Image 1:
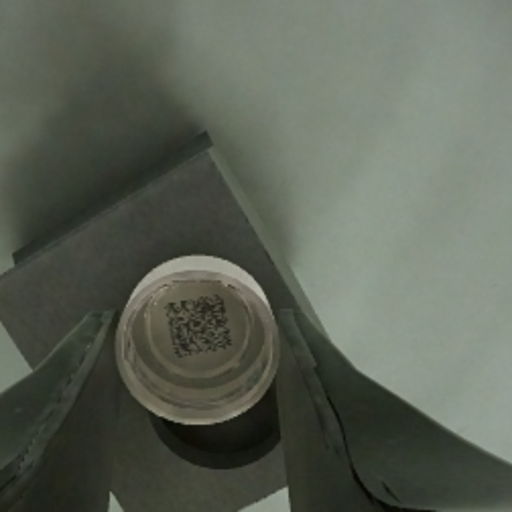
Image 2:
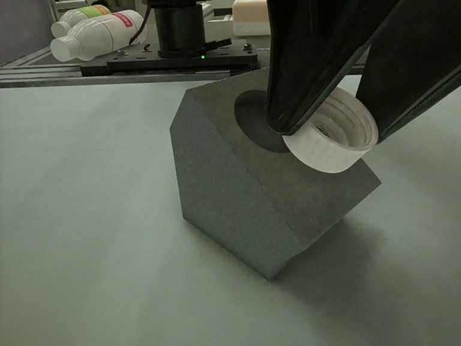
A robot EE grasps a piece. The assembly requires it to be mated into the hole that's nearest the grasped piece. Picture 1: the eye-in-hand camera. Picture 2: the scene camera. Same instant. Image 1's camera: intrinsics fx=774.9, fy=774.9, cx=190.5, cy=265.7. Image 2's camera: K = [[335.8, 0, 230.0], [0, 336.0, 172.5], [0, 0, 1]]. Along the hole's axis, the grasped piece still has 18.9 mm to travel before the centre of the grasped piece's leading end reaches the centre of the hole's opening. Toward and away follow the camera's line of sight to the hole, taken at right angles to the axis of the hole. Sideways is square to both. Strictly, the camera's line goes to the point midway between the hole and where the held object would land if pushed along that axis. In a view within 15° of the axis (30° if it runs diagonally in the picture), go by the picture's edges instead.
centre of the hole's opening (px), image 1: [219, 401]
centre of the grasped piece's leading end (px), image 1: [198, 324]
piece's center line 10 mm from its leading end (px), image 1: [197, 341]
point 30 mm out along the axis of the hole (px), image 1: [212, 458]
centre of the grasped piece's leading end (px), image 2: [315, 140]
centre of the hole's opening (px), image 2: [269, 119]
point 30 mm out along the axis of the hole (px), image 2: [310, 68]
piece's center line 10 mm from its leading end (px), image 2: [331, 122]
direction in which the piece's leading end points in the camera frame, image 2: [-0.34, 0.55, 0.76]
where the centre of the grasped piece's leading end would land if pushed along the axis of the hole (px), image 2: [287, 167]
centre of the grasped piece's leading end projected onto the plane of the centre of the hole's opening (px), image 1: [204, 301]

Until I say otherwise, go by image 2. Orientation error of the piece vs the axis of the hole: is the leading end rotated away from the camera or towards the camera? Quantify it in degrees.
1° towards

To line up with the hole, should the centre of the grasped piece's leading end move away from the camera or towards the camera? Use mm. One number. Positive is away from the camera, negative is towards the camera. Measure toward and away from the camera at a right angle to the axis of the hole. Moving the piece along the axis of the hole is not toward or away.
14.4

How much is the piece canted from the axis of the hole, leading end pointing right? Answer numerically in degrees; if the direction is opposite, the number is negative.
5

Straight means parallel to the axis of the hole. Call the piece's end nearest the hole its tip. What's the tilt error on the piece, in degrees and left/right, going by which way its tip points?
5° right
